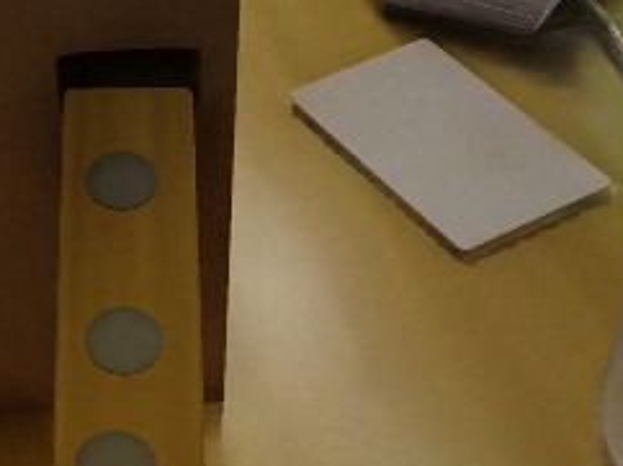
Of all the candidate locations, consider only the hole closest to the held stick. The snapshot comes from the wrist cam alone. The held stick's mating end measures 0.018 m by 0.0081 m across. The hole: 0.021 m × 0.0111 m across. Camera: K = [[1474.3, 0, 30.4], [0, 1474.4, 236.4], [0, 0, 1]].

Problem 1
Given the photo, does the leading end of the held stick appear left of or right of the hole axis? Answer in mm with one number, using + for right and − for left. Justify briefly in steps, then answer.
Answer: Leading end at [128, 103], hole at [128, 80]
Gap along the axis ≈ 5.9 mm
Pushed straight in, it lands at [125, 78]
Its miss has a component of 2.8 px left
Scale that way ≈ 6.89 px/mm
Offset = 2.8 / 6.89 = 0.4 mm
Answer: -0.4

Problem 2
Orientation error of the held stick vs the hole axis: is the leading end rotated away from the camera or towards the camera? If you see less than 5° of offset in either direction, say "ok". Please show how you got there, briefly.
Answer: If it were straight, the held stick would be seen about 39° from end-on
It's seen about 49° from end-on
Its tail end leans 49 - 39 = 10° away from the camera, so its leading end points towards the camera
Answer: towards

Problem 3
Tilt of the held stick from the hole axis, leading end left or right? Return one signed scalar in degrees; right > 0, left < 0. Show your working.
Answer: Leading end at [128, 103]
50 mm back along its center line: [128, 413]
If it were straight, that would be at [151, 370]
The difference has a component of 27.5 px left
At about 8.32 px/mm, that's 27.5 / 8.32 = 3.3 mm
Its tail end leans asin(3.3 / 50) = 4° that way, so its leading end points right
Answer: +4
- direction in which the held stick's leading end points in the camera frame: [0.04, -0.81, 0.58]
